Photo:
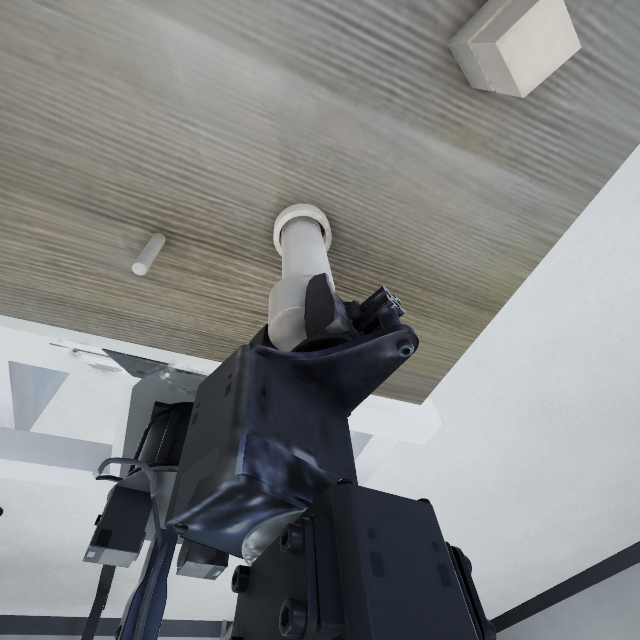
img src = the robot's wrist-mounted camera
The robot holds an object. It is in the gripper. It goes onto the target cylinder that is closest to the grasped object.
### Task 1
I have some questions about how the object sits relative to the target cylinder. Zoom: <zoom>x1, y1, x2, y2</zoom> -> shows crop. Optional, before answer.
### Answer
<zoom>220, 250, 370, 400</zoom>
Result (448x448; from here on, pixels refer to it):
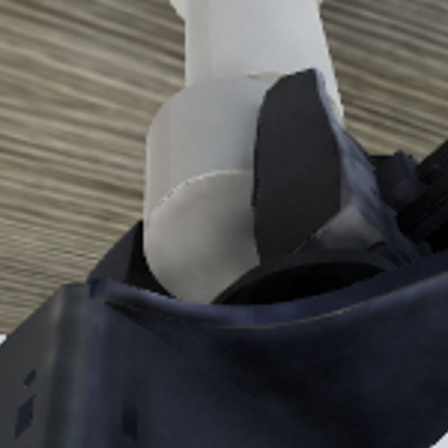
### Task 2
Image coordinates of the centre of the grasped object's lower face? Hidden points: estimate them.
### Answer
[229, 147]
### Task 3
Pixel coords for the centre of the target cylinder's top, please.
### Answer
[267, 143]
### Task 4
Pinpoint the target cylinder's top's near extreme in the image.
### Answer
[261, 72]
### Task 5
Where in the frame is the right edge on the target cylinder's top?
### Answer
[347, 135]
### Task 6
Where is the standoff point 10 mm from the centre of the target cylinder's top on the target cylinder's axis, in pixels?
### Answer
[271, 174]
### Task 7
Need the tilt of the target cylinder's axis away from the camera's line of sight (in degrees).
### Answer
33°
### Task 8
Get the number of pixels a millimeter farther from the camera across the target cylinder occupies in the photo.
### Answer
4.7
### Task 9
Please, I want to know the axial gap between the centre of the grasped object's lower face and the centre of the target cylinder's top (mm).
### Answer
1.7 mm
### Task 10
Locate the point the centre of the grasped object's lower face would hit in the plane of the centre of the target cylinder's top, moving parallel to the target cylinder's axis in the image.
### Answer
[229, 142]
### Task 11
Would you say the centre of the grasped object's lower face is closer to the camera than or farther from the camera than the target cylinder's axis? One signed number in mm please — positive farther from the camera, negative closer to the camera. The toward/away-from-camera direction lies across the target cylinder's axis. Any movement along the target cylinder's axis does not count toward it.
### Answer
-0.8
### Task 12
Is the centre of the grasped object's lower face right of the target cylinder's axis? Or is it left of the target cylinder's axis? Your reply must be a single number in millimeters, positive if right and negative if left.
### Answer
-6.8
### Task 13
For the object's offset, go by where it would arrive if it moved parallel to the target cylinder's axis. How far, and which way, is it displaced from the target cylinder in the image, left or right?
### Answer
6.8 mm left
